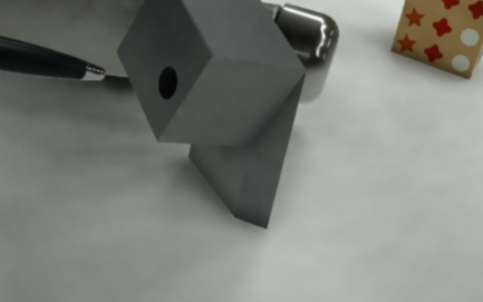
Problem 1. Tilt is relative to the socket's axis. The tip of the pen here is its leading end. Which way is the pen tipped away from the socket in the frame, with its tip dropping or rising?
dropping
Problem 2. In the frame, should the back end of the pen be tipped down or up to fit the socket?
down
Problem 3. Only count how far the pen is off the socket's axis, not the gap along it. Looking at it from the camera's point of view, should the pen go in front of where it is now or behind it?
behind
